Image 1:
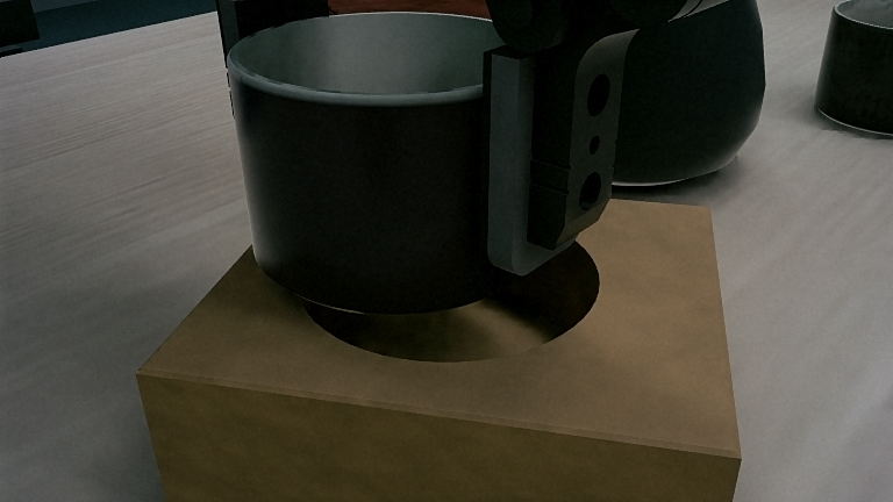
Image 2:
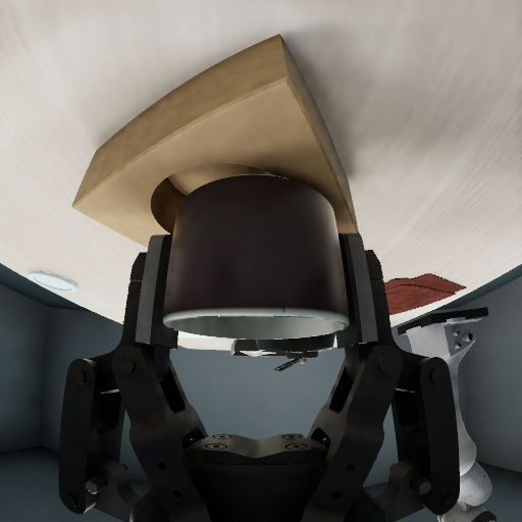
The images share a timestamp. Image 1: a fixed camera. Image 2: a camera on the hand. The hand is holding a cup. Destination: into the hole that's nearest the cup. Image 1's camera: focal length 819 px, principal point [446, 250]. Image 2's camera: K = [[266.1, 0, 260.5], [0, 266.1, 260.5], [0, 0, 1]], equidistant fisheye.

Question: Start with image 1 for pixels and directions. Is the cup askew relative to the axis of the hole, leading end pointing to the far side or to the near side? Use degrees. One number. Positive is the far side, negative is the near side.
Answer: -1
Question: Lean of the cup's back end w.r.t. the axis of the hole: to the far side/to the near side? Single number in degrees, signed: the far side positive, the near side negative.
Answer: 1
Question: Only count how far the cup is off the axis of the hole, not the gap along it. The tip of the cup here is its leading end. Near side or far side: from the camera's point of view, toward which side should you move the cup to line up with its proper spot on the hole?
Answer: Near side
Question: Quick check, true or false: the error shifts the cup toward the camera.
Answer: False
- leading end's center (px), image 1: [399, 245]
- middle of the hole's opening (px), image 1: [448, 271]
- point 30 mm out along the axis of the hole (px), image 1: [446, 128]
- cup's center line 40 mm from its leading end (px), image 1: [394, 48]
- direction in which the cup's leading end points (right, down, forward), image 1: [-0.01, 0.88, 0.47]
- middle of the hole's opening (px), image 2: [226, 217]
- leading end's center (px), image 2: [255, 220]
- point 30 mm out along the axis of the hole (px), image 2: [222, 292]
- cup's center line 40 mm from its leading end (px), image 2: [254, 330]
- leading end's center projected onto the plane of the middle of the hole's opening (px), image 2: [255, 213]
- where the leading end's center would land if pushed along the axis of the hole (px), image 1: [399, 258]
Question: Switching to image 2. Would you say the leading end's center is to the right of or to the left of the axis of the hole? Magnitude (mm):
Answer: right, 10.9 mm
